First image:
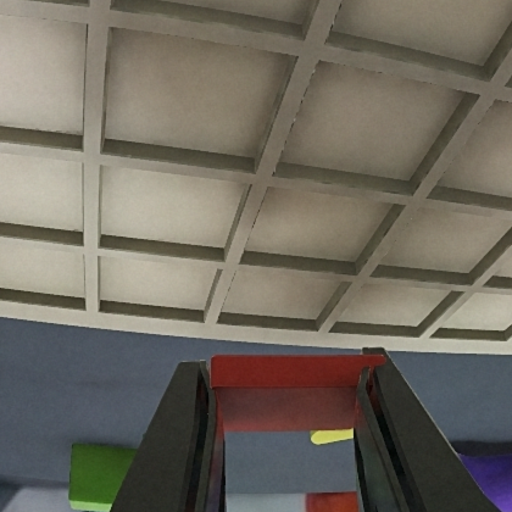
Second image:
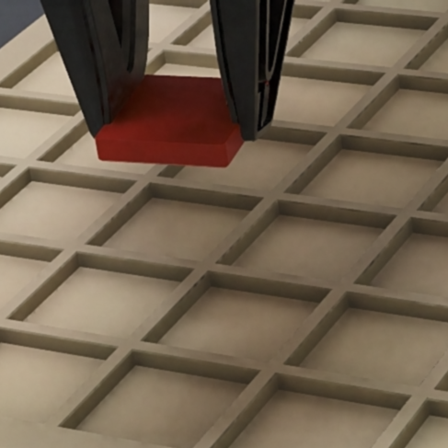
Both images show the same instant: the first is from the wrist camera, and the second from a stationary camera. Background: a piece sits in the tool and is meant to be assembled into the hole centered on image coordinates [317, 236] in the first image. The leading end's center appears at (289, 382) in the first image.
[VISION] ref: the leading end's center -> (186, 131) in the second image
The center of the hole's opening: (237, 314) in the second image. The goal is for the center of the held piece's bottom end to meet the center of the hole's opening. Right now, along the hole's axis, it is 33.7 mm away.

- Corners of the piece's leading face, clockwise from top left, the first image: (210, 353), (386, 353), (350, 404), (209, 405)
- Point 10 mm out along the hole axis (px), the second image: (230, 268)
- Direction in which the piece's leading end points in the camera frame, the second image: [0.11, 0.83, 0.54]
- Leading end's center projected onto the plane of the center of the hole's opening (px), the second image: (210, 290)
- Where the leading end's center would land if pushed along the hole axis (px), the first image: (281, 211)
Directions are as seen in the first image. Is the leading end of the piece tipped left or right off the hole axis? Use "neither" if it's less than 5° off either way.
neither
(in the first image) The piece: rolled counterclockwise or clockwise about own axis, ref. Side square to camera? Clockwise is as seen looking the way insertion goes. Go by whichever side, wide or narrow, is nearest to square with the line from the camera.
Clockwise
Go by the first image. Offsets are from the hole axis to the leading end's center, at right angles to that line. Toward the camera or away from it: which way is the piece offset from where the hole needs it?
Toward
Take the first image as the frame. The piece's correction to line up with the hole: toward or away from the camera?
Away
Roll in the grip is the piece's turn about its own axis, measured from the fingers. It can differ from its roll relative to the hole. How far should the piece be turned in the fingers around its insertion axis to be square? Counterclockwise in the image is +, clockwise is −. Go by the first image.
6.5°
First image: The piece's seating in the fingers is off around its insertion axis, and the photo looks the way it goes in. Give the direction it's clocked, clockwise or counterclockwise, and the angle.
clockwise, 6.5°
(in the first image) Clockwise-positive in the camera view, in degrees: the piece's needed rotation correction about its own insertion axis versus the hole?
8.2°
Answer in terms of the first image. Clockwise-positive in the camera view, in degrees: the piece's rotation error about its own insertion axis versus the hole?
-8.2°
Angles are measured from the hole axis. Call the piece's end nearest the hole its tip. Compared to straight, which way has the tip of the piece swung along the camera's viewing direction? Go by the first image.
Toward the camera
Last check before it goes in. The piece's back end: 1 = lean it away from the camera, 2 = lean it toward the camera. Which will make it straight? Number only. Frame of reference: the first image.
2
